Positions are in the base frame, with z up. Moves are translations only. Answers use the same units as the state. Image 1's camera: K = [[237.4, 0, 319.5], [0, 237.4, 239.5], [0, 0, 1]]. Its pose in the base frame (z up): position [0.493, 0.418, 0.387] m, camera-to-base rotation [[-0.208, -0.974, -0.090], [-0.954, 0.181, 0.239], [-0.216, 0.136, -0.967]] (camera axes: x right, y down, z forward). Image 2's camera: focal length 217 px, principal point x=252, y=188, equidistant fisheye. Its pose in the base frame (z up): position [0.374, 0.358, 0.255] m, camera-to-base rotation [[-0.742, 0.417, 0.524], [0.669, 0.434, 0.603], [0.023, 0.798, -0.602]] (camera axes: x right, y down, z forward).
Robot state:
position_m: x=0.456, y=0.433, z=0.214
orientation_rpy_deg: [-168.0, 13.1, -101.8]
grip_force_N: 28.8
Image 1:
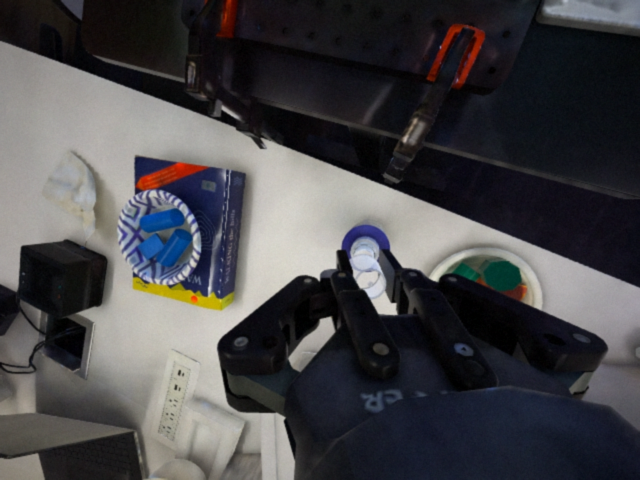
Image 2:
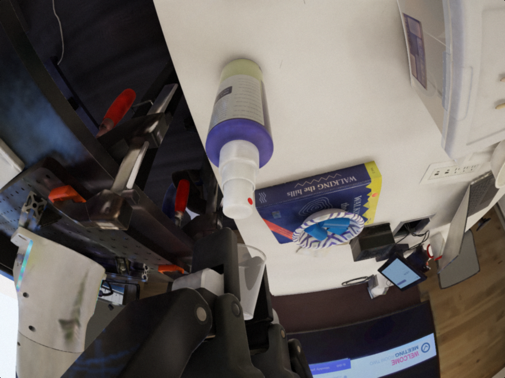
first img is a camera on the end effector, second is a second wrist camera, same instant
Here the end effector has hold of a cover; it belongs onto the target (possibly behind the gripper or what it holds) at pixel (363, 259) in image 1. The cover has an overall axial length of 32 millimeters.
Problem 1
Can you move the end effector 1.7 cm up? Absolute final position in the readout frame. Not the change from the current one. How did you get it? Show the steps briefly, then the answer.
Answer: Now at x=0.456, y=0.433, z=0.214
Move by x=0.000, y=0.000, z=0.017
x: 0.456 + 0.000 = 0.456
y: 0.433 + 0.000 = 0.433
z: 0.214 + 0.017 = 0.231
Answer: x=0.456, y=0.433, z=0.231
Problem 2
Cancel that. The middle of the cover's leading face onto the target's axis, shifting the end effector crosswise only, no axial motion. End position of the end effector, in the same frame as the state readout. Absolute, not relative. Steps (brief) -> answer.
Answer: Now at x=0.456, y=0.433, z=0.214
Move by x=0.003, y=0.000, z=0.000
x: 0.456 + 0.003 = 0.459
y: 0.433 + 0.000 = 0.433
z: 0.214 + 0.000 = 0.214
Answer: x=0.459, y=0.433, z=0.214
